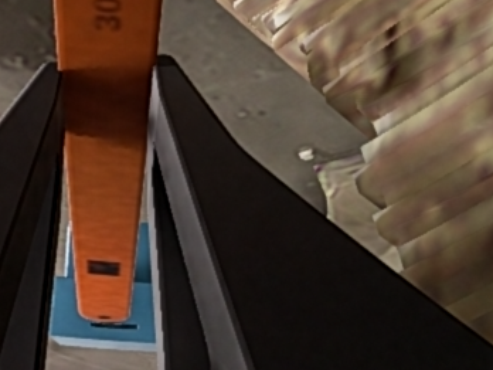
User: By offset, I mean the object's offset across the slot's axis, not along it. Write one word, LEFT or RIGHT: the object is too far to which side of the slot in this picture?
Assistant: LEFT
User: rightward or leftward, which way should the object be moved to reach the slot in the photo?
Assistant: rightward
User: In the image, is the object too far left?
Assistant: Yes
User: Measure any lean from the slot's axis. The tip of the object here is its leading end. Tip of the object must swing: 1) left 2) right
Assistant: 2
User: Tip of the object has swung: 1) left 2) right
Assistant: 1
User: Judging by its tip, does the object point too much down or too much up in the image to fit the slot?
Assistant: down
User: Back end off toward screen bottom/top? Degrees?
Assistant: Toward screen top, 9°
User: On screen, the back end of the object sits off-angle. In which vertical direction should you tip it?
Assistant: Down
